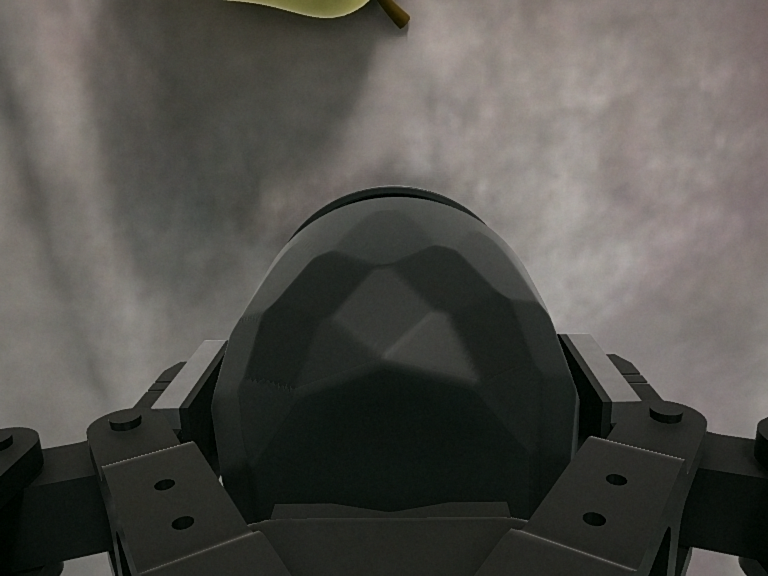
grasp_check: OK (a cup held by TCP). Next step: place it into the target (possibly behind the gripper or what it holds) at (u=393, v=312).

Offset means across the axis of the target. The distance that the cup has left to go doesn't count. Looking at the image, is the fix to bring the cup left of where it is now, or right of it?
The fix is to bring it left.

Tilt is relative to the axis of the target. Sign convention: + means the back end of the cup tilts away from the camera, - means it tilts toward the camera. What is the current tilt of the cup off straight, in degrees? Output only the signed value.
+1.7

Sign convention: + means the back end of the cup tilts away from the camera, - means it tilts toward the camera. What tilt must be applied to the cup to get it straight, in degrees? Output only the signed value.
-1.7

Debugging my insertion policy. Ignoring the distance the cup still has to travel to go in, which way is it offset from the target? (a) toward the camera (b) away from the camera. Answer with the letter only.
a

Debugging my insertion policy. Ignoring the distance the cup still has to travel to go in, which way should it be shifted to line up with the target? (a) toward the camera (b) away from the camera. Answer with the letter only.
b

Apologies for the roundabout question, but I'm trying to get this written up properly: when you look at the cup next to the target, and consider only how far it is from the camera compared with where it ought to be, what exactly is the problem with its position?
It's too close to the camera
